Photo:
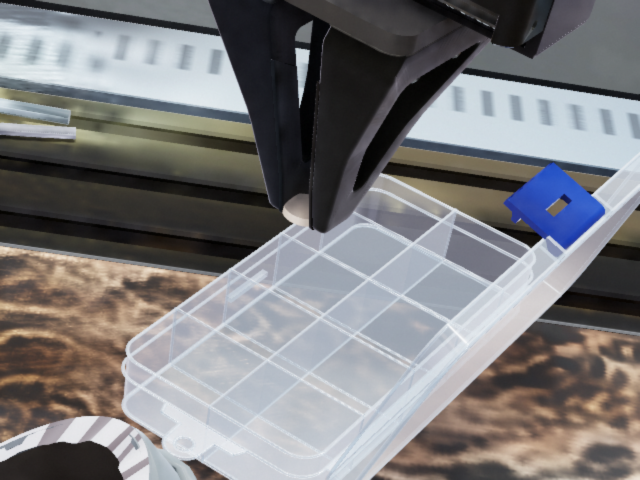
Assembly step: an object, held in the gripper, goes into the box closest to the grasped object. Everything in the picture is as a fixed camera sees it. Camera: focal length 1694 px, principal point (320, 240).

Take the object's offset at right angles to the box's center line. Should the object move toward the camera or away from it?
away
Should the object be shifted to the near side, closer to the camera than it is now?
No
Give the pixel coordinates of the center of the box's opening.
(299, 274)
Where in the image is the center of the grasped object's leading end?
(303, 217)
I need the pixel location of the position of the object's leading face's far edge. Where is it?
(305, 205)
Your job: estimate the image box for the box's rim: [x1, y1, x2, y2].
[232, 234, 366, 316]
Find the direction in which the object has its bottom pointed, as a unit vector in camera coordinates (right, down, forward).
[-0.18, 0.80, 0.57]
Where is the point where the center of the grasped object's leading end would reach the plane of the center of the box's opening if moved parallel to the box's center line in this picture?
(290, 284)
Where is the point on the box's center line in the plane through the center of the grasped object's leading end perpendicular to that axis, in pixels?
(312, 207)
